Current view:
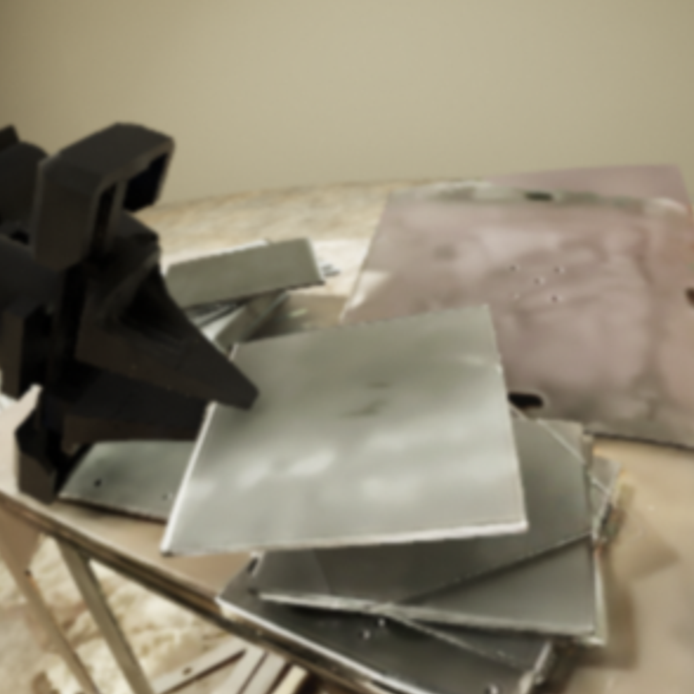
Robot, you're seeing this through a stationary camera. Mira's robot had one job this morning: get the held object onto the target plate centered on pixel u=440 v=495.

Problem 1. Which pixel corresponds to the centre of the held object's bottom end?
[346, 418]
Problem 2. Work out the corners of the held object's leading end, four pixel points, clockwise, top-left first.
[231, 351], [489, 312], [527, 532], [162, 558]
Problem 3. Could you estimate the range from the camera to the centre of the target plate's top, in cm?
25.5 cm
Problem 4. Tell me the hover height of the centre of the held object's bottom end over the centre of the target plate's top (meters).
0.0365 m
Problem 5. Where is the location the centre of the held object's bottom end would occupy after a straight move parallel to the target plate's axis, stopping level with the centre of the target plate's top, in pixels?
[357, 490]
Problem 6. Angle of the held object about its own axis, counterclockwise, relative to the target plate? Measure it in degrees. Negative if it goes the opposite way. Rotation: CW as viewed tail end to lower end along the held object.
8
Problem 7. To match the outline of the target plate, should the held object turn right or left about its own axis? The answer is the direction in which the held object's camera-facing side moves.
Left
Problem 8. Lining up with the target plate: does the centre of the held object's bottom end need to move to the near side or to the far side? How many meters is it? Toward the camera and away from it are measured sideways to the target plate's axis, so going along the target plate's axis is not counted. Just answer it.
Near side, 0.0072 m
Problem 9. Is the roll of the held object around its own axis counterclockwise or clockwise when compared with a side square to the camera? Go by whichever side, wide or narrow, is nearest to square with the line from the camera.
Clockwise
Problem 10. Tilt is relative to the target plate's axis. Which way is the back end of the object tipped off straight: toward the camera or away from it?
The back end is tipped toward the camera.
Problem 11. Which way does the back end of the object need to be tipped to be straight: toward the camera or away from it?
The back end needs to be tipped away from the camera.
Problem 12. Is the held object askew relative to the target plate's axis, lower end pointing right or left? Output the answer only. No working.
Right
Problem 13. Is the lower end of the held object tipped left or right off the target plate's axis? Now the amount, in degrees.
Right, 6°
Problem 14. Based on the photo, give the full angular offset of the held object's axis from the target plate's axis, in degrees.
10°
